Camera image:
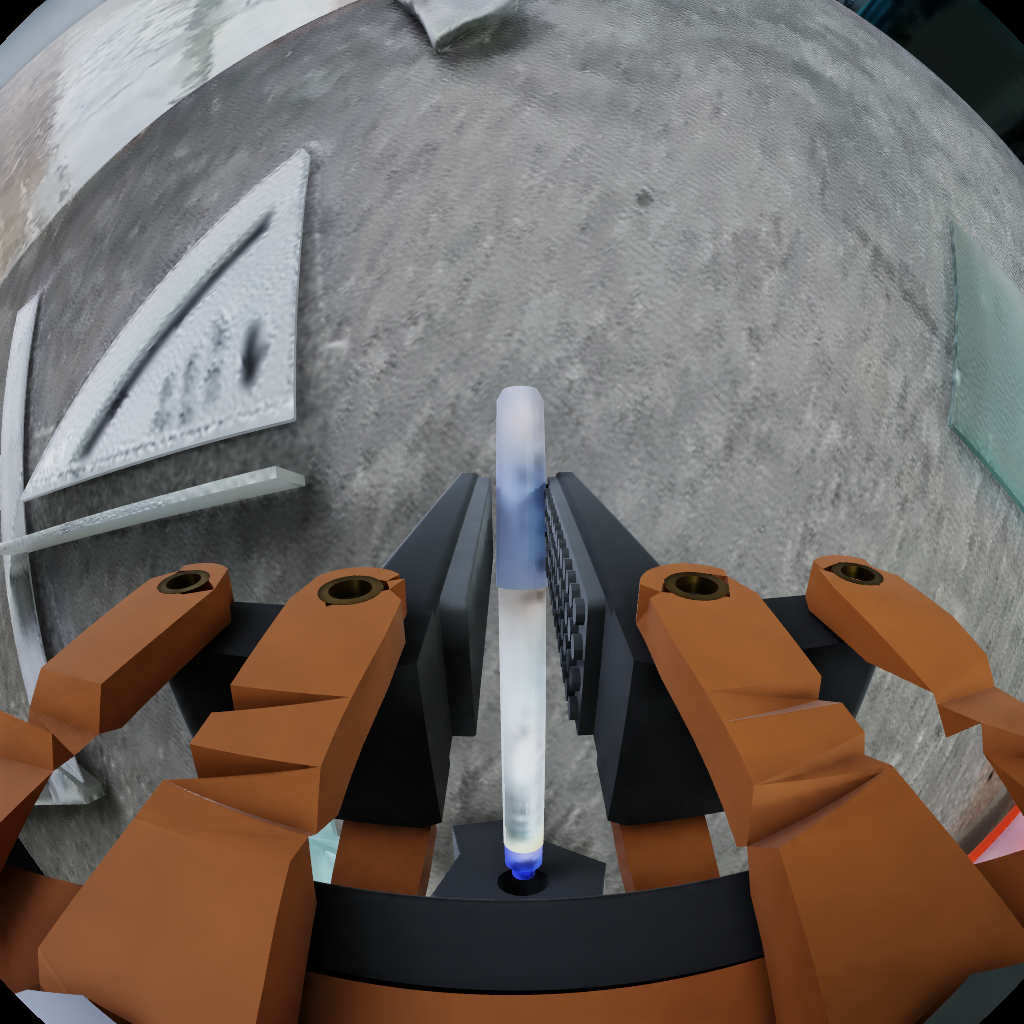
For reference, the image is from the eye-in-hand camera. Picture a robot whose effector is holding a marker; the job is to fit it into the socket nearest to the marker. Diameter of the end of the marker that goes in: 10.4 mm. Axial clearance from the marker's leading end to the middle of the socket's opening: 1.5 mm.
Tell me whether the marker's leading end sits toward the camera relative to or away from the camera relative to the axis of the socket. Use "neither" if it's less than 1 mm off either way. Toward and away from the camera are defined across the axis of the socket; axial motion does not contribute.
away
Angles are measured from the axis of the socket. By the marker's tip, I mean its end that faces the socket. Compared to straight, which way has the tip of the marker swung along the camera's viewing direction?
Away from the camera
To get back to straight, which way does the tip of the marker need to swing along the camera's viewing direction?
Toward the camera
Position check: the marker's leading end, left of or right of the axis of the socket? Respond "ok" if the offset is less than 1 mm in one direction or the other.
ok
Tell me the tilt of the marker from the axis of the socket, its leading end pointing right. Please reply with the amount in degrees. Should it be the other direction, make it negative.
0
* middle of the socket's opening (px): (523, 881)
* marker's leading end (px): (523, 872)
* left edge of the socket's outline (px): (496, 881)
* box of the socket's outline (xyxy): [497, 867, 548, 895]
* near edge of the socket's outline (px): (523, 896)
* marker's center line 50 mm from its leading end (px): (523, 730)
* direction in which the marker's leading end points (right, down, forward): [0.01, 1.00, 0.02]
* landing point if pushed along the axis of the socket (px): (523, 876)
